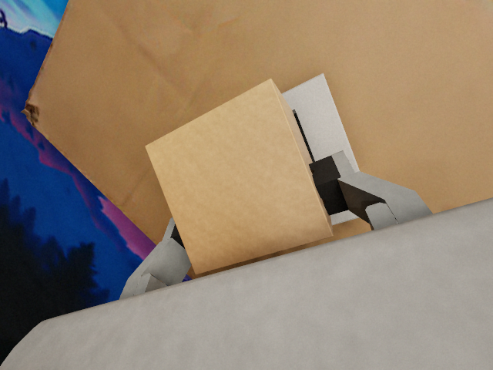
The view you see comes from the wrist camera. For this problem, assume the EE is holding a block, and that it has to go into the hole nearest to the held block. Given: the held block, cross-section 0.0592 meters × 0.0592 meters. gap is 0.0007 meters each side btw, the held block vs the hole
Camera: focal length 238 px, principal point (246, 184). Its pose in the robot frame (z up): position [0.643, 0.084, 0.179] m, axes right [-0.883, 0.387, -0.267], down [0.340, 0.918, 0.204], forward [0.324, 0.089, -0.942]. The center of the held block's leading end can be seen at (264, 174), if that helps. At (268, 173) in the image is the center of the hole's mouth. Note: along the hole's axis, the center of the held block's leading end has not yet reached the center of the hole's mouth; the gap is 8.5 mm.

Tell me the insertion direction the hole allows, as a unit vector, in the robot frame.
[0.00, 0.00, -1.00]
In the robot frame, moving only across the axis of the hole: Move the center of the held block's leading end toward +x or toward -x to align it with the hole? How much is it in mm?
1 mm -x
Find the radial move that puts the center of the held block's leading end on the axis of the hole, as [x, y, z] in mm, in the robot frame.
[-0.5, 0.5, 0.0]
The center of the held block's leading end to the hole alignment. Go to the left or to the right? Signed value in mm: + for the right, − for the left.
1
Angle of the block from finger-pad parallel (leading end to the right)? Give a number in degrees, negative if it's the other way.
0
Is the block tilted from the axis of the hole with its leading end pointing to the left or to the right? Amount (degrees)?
2 degrees right
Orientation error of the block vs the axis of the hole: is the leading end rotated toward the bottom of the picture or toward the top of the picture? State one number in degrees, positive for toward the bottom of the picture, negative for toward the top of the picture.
5
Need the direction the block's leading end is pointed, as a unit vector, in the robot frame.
[0.00, 0.09, -1.00]
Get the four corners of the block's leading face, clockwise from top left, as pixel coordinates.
(207, 149), (291, 109), (329, 203), (240, 232)
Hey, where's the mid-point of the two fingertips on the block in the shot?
(254, 194)
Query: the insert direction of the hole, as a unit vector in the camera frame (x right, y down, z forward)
[0.27, -0.20, 0.94]
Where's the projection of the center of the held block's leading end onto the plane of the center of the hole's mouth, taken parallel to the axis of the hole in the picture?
(267, 172)
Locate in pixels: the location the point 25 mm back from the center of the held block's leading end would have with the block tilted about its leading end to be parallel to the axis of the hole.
(255, 182)
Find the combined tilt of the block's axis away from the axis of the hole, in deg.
5
